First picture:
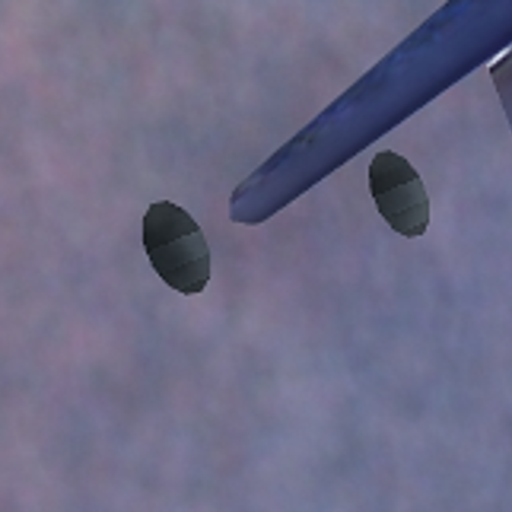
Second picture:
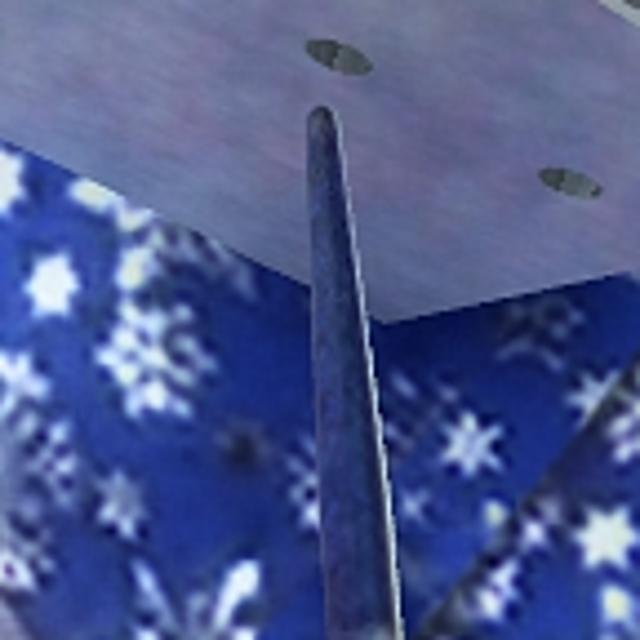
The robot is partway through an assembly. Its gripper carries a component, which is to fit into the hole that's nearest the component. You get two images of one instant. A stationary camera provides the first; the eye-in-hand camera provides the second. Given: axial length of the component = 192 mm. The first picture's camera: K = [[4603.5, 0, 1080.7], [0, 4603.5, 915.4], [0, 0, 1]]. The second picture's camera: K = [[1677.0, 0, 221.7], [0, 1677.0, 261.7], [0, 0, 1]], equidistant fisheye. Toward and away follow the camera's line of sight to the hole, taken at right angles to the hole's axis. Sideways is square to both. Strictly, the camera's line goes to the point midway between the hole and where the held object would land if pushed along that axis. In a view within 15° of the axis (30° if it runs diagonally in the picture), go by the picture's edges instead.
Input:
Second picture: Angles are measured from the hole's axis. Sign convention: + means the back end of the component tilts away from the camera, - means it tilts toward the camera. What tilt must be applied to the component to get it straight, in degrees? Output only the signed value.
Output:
+10.2
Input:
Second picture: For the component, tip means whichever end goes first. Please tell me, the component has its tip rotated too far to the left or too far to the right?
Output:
Too far to the left.
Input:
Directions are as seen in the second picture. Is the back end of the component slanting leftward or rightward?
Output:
It slants rightward.
